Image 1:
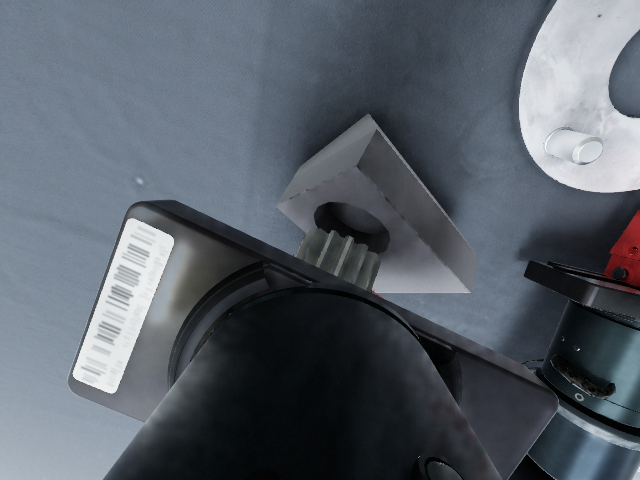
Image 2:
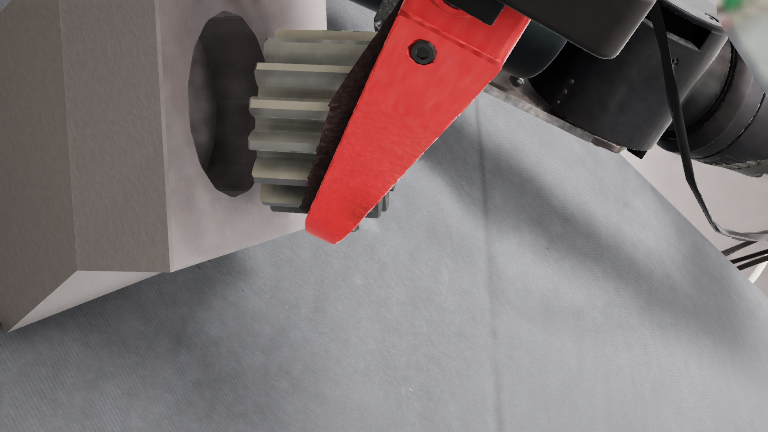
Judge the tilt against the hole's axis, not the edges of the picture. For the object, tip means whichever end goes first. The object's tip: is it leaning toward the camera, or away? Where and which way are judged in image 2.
toward
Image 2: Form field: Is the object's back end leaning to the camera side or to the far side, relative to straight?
The back end leans 7° to the far side.
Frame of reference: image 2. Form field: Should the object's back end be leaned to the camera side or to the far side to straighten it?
The back end should be leaned 7° to the camera side.
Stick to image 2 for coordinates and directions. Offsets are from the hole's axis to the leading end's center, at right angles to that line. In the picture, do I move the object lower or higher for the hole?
Move it higher in the picture.
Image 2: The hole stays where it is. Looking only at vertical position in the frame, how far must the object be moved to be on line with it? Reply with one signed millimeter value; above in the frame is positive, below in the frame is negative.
+4 mm
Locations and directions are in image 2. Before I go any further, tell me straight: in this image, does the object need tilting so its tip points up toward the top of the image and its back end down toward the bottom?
No
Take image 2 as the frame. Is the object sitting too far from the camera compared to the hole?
Yes
